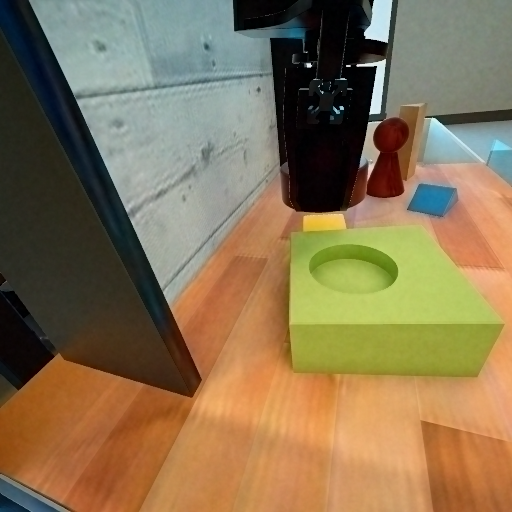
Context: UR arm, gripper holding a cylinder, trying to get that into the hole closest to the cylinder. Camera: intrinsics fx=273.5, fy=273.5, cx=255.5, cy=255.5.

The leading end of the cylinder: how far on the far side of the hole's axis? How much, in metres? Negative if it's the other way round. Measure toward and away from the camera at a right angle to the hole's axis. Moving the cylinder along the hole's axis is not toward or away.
0.017

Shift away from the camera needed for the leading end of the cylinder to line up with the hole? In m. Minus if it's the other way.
-0.017

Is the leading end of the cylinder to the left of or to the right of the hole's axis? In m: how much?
Left, 0.015 m

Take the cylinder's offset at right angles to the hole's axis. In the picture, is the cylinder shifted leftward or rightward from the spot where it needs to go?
It's shifted leftward.

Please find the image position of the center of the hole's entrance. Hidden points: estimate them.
[351, 266]

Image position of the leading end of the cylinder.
[322, 196]

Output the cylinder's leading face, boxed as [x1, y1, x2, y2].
[282, 182, 365, 213]

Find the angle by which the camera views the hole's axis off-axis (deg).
55°

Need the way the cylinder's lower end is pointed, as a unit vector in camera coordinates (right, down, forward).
[0.14, 0.83, 0.54]

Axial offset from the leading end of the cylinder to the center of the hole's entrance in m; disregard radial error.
0.030 m

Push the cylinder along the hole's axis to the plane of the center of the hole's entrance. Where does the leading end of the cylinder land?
[322, 247]
